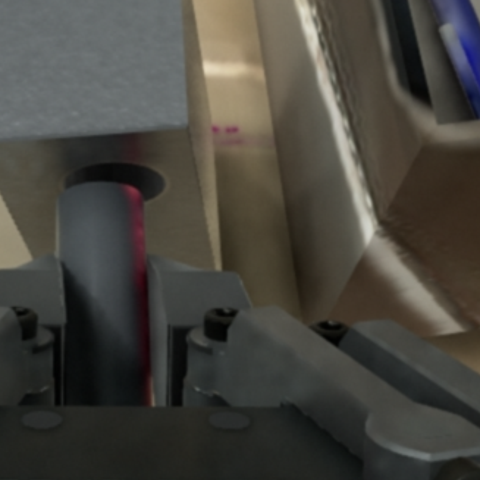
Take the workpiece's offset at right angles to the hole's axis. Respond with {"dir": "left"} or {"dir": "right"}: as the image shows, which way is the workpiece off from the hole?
{"dir": "left"}
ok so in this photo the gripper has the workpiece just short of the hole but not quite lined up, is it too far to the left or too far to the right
too far to the left
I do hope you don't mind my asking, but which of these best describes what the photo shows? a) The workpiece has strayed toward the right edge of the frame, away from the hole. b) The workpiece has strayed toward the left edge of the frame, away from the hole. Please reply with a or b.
b
